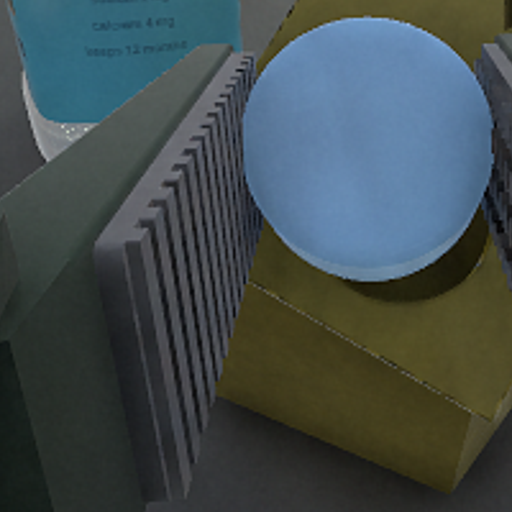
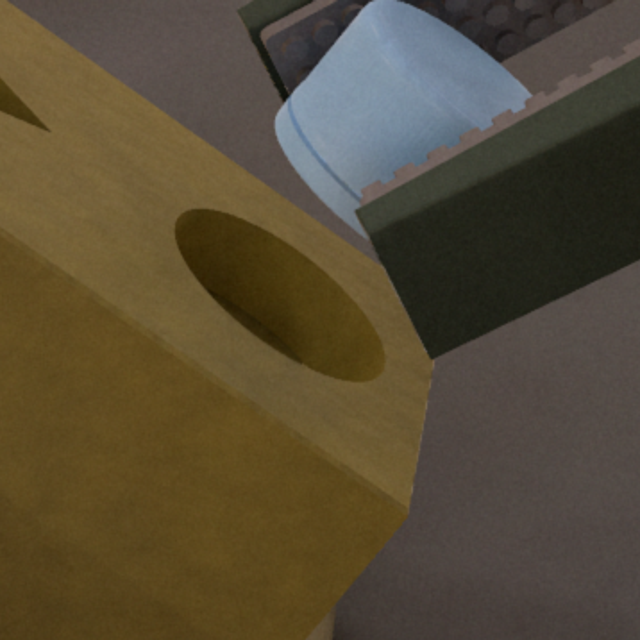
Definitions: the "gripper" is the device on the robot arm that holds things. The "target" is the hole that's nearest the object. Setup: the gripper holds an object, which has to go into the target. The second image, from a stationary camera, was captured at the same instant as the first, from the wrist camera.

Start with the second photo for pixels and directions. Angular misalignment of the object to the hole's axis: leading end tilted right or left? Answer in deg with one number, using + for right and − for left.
-1.4
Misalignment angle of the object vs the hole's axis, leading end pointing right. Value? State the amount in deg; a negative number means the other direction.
-1.4
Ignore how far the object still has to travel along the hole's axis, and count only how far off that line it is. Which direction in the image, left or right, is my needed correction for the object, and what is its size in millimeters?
Left, 1.9 mm
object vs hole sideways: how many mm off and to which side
1.9 mm, right
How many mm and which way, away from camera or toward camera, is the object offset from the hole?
4.6 mm toward the camera.
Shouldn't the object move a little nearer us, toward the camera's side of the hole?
No
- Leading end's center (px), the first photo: (370, 170)
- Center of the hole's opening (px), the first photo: (401, 205)
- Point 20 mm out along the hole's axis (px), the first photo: (405, 179)
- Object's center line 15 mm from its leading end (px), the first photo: (368, 146)
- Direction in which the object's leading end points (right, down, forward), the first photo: [-0.03, 0.07, 1.00]
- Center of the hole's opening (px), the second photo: (281, 293)
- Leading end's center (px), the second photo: (377, 196)
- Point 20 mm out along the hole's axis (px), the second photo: (374, 174)
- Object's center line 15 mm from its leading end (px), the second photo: (453, 103)
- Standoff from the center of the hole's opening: 19.6 mm
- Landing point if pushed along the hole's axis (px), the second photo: (285, 314)
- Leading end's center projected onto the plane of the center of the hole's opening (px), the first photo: (371, 197)
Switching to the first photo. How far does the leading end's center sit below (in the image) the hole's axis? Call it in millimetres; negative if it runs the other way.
-1.3
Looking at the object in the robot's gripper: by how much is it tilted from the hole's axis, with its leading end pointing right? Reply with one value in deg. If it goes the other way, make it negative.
0.7
